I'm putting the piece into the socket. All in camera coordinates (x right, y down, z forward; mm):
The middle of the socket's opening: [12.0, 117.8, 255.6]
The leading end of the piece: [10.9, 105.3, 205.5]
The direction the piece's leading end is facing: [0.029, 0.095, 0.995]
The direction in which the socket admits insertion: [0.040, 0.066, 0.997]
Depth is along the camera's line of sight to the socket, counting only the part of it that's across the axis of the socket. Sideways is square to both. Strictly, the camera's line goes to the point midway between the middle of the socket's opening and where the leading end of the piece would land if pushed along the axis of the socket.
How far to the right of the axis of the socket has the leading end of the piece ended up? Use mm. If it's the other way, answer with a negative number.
1
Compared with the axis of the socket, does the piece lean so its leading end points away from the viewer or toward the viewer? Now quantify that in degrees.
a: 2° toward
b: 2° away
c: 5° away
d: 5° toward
b
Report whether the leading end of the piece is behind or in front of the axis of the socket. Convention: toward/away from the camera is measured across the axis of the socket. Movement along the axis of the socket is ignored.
In front
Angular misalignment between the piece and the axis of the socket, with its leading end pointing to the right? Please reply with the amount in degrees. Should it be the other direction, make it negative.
-1
